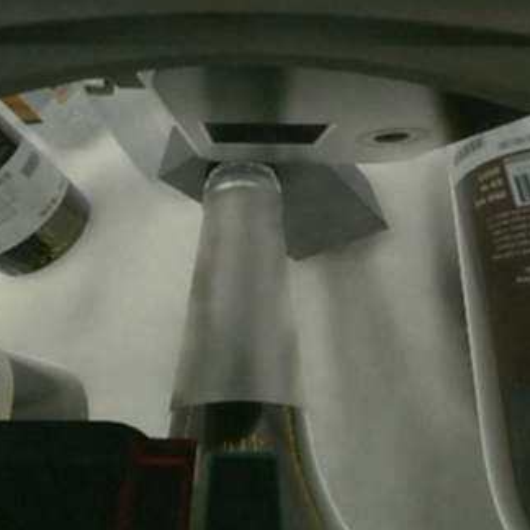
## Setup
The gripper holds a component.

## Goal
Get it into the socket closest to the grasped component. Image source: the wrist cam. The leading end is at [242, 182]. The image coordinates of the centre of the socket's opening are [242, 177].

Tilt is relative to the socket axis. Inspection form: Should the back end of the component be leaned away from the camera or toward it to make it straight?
The back end should be leaned 5° away from the camera.

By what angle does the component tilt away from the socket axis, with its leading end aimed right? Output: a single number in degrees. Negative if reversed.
1

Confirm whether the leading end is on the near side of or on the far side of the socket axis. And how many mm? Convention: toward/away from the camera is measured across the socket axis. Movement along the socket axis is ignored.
Near side, 0.1 mm
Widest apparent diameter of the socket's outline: 75 px
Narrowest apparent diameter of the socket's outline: 49 px
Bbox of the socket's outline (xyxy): [204, 150, 279, 199]
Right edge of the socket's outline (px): [279, 177]
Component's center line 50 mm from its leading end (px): [240, 322]
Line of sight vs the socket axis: 50°
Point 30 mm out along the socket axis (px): [241, 247]
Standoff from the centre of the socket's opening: 2.9 mm
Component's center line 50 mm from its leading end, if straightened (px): [242, 327]
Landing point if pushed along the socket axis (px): [242, 177]
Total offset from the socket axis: 0.3 mm
